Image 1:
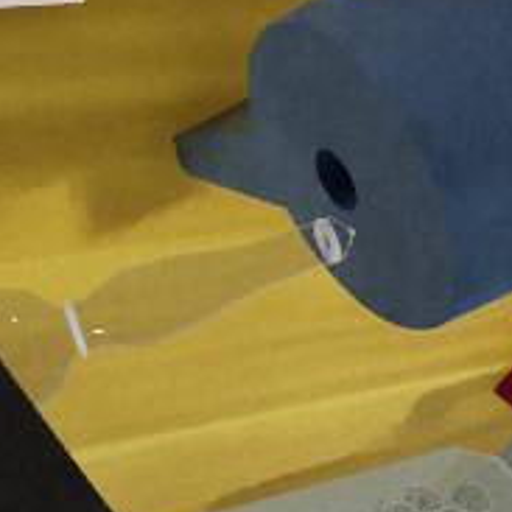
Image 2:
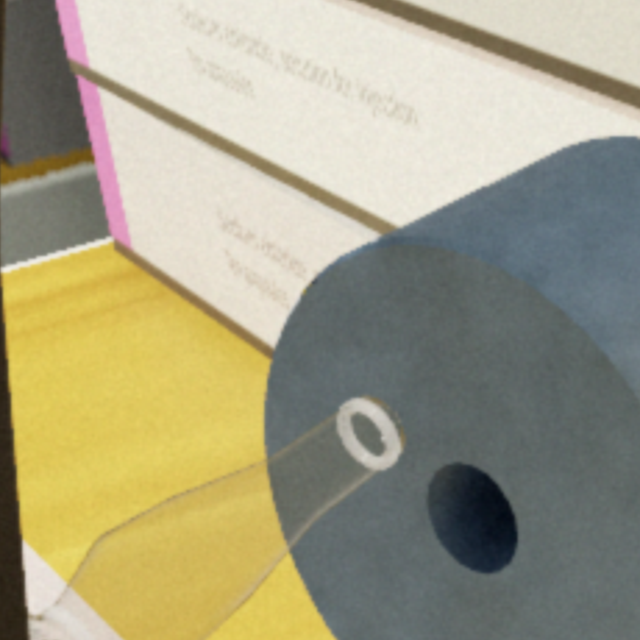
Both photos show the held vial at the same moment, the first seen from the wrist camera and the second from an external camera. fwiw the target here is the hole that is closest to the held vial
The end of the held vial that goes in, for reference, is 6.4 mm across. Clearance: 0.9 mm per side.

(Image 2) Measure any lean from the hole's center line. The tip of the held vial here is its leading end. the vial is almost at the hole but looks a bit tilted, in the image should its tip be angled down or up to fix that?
its tip should be angled down.

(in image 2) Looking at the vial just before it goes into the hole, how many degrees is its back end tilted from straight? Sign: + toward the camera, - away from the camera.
-5°

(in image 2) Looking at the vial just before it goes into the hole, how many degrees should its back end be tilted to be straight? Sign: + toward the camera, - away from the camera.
+5°

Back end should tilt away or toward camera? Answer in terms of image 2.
toward

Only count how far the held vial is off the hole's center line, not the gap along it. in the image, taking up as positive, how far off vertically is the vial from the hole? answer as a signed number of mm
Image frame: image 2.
+8.7 mm
